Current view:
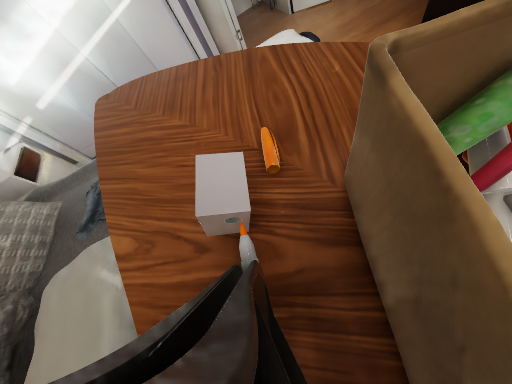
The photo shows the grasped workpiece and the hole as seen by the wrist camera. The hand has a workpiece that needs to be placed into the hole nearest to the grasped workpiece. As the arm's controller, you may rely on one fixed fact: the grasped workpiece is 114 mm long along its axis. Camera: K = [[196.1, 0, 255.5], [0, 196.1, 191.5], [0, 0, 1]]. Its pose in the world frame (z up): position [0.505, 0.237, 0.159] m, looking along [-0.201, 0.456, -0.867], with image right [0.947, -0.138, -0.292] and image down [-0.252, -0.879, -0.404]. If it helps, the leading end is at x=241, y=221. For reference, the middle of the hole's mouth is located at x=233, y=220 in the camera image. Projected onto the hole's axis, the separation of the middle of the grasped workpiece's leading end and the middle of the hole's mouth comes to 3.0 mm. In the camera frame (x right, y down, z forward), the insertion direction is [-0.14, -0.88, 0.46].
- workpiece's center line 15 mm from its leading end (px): x=245, y=243
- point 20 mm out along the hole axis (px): x=235, y=248
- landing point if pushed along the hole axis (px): x=240, y=217
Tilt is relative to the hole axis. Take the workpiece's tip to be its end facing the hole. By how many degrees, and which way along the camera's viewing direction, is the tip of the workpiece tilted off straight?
14° toward the camera
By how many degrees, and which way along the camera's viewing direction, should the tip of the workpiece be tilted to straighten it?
14° away from the camera
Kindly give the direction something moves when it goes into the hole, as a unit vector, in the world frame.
[0.00, 1.00, 0.00]
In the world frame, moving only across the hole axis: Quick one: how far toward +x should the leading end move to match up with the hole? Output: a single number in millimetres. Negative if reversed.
-6.5
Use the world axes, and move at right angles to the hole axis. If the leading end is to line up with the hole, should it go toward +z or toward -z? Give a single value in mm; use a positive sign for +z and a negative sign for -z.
-1.7
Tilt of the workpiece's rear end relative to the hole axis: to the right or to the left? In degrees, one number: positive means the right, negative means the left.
6
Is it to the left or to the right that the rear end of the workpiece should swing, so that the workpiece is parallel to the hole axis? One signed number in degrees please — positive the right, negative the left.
-6
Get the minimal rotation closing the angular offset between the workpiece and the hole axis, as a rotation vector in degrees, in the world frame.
[-15, 0, -1]
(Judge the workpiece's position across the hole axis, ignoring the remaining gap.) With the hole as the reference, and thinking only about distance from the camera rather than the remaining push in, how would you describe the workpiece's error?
Closer to the camera than the target
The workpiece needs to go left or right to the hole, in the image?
Left
